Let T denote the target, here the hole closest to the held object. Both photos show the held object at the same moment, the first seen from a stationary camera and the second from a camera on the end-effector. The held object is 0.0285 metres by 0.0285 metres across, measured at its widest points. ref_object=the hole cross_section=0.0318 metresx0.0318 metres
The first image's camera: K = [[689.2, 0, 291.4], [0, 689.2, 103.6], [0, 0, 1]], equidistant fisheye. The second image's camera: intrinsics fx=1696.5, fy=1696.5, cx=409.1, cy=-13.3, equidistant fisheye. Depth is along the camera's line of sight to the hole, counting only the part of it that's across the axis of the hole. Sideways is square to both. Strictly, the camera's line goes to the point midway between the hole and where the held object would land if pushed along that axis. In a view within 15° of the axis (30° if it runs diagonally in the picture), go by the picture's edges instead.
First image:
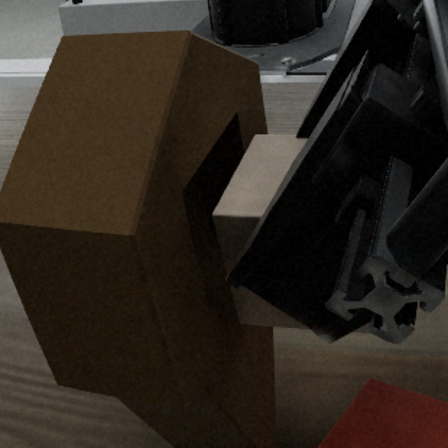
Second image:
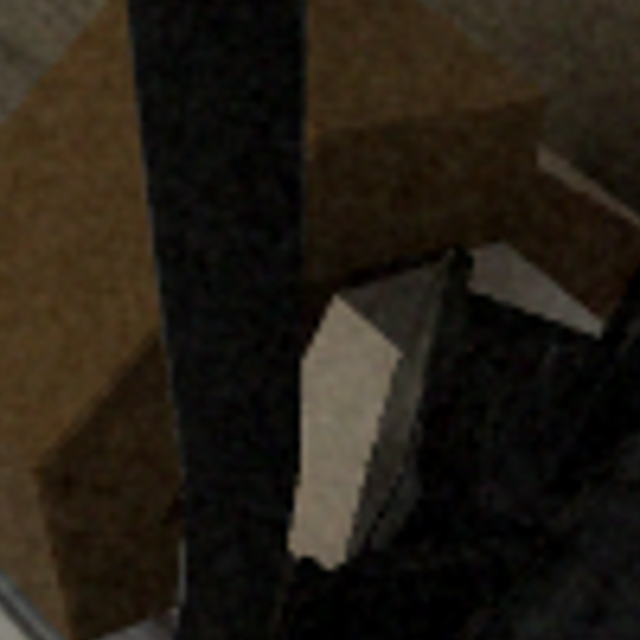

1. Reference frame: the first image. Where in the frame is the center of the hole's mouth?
(224, 216)
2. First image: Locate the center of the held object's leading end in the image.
(247, 227)
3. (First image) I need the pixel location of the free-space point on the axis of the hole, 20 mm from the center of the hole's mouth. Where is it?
(322, 221)
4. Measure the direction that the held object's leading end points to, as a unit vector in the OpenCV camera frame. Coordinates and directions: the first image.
[-0.96, 0.01, 0.27]
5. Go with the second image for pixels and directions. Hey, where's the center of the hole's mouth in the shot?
(313, 382)
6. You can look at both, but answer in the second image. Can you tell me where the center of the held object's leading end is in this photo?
(372, 367)
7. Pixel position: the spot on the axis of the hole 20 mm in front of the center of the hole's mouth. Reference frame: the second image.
(448, 503)
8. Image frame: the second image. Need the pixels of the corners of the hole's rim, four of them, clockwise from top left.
(273, 291), (460, 241), (345, 455), (158, 527)
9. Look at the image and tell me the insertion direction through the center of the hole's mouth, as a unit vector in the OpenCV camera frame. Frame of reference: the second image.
[-0.71, -0.52, 0.48]
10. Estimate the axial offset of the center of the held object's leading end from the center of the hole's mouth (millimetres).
3.0
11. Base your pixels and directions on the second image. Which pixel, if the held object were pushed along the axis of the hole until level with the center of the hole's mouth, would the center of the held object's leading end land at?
(352, 350)
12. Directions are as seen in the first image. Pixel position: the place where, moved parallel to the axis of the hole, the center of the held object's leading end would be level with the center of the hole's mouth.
(233, 227)
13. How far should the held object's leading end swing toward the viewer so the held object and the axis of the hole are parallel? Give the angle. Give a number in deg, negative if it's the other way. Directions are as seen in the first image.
0.9
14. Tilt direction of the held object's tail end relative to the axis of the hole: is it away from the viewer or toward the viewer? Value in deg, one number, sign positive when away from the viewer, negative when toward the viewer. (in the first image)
-0.9
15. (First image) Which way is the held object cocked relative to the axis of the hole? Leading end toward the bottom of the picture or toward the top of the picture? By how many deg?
0.5° down
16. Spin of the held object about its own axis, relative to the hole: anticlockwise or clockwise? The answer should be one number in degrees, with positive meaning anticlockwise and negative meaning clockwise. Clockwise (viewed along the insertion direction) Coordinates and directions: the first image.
3.1
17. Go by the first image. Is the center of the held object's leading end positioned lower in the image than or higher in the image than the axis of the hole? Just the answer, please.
lower
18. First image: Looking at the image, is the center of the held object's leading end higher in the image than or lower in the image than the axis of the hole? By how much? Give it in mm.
2.0 mm lower
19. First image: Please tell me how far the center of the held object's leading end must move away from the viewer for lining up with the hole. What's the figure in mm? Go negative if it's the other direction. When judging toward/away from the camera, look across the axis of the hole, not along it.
-5.4
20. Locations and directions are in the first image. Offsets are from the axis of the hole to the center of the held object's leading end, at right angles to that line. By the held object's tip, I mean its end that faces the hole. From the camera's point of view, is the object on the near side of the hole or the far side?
The far side.
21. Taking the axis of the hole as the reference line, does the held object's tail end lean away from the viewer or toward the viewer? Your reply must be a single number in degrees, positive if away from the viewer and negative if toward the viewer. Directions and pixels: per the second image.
-0.5
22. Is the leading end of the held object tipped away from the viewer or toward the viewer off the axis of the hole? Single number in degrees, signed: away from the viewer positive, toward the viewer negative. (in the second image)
0.5
